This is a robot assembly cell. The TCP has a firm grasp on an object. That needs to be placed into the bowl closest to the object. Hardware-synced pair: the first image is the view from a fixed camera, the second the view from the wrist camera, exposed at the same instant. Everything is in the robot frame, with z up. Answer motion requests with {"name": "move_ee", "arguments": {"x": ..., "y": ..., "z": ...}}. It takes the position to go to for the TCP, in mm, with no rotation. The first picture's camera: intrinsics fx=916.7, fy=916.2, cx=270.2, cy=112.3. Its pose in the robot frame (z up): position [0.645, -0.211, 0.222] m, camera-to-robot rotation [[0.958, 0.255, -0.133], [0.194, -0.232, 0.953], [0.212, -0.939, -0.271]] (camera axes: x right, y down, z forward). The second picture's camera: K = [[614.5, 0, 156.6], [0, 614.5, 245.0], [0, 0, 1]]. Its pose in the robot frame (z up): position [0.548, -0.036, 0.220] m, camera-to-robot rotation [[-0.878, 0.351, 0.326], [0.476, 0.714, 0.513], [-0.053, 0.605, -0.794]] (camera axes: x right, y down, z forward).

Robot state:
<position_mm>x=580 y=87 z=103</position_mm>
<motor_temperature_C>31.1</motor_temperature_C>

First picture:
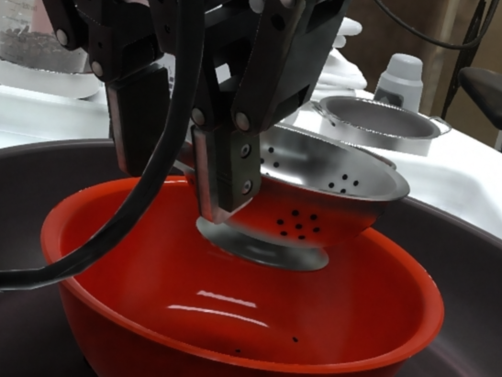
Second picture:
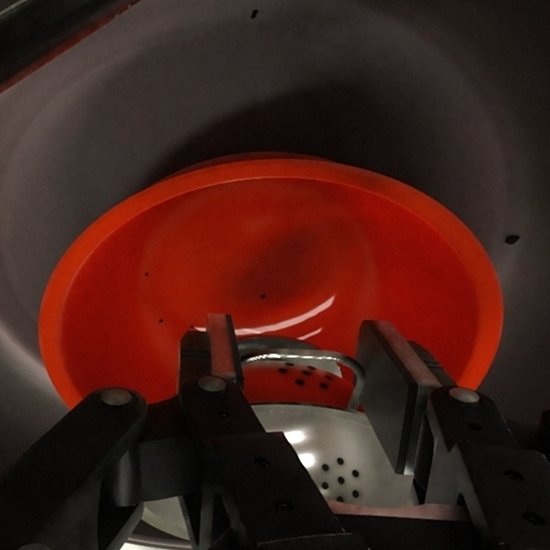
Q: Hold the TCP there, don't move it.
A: {"name": "move_ee", "arguments": {"x": 580, "y": 87, "z": 103}}
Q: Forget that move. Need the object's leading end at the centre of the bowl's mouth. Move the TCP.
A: {"name": "move_ee", "arguments": {"x": 576, "y": 78, "z": 100}}
